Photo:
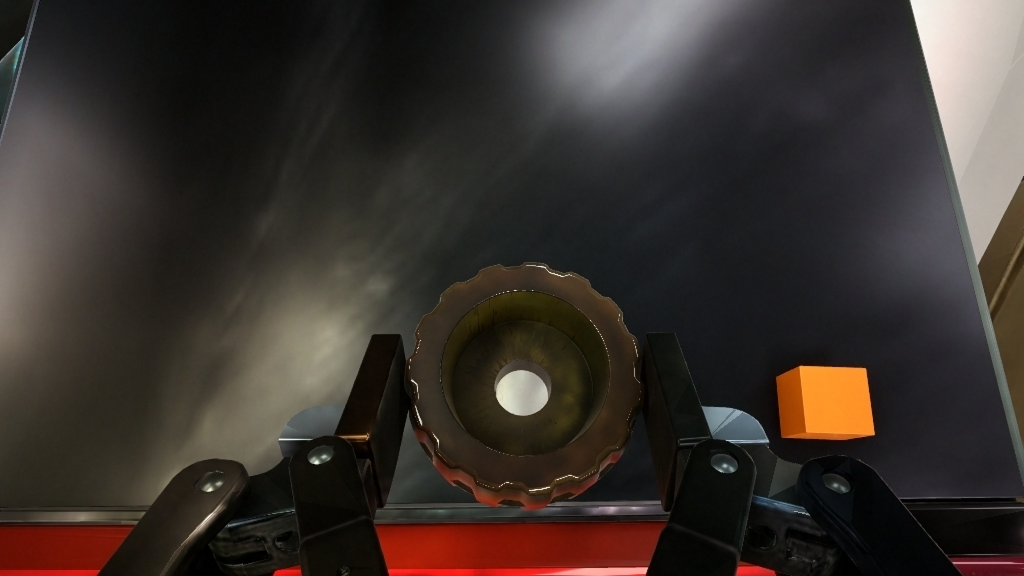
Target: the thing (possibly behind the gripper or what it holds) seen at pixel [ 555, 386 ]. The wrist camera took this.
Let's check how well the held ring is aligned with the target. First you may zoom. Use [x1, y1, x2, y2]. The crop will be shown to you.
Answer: [350, 236, 690, 576]
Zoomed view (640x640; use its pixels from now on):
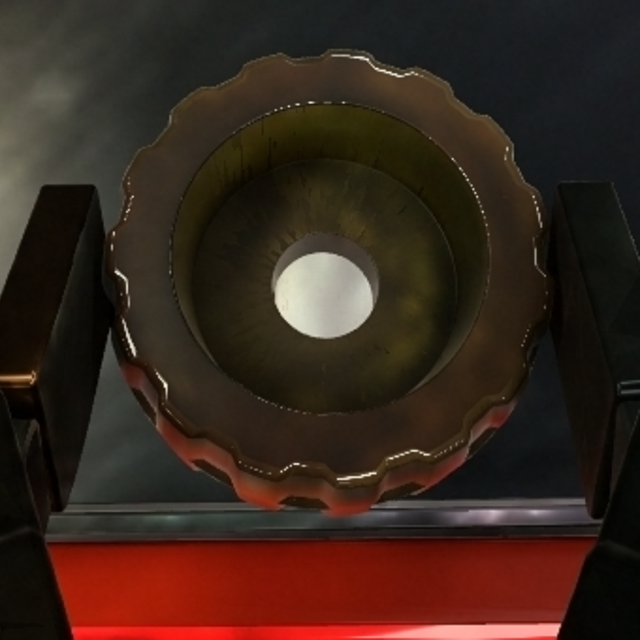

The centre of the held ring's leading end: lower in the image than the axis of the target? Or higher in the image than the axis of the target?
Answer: lower

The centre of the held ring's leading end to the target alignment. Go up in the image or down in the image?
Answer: up
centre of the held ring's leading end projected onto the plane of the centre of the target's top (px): (322, 309)
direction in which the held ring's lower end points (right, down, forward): [-0.02, 0.38, 0.93]

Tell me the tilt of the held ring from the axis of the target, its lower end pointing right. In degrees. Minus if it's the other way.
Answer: -1
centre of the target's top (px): (387, 282)

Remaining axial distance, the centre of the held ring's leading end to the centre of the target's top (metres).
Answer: Hard to tell when looking along the axis: probably 0.000 to 0.018 m. A look from the side would settle it.
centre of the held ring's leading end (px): (322, 302)
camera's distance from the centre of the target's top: 19.0 cm
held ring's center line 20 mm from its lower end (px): (327, 271)

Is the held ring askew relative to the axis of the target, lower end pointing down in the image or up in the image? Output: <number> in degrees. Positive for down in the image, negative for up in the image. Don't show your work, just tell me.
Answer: +5

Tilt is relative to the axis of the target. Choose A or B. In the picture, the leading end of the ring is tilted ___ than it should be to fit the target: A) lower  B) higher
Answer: A
